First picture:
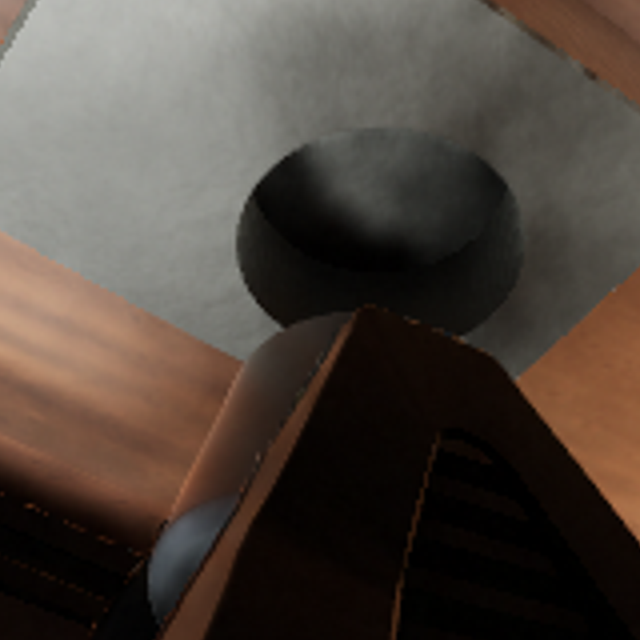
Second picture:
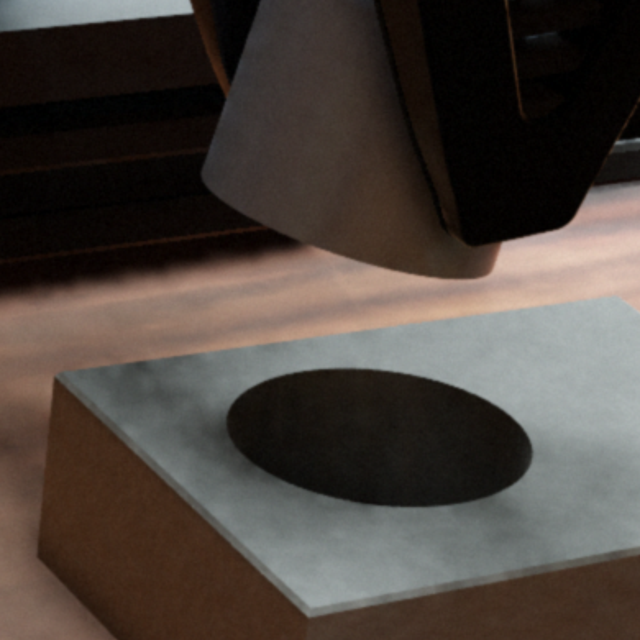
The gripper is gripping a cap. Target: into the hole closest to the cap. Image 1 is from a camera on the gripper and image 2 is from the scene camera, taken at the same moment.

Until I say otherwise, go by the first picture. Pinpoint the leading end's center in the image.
[380, 444]

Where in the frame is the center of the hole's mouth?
[381, 251]

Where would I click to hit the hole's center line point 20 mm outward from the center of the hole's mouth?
[384, 374]

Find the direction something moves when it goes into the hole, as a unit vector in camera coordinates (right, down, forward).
[-0.01, -0.53, 0.85]

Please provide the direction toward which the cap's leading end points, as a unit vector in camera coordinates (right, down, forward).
[0.20, -0.41, 0.89]

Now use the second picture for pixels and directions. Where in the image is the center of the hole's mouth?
[380, 435]

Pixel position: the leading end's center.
[348, 219]

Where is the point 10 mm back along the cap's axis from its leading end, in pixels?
[378, 131]

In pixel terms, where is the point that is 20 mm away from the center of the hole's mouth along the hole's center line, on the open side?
[403, 264]

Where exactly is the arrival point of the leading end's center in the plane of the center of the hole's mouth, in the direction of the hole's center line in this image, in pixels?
[323, 417]

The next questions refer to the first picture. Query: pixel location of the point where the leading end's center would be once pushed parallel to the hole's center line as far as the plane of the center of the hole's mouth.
[377, 297]

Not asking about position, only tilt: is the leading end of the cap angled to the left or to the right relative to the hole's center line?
Right

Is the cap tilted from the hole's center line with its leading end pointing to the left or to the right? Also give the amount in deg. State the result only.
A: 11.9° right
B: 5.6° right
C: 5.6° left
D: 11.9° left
A

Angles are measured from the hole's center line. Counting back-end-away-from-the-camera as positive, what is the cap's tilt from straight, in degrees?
-7.6 degrees

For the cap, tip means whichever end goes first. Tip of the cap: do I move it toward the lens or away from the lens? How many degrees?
Toward the lens, 7.6°

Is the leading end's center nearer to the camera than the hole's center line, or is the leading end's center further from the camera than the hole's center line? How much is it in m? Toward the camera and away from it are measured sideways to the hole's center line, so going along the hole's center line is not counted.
Further, 0.007 m
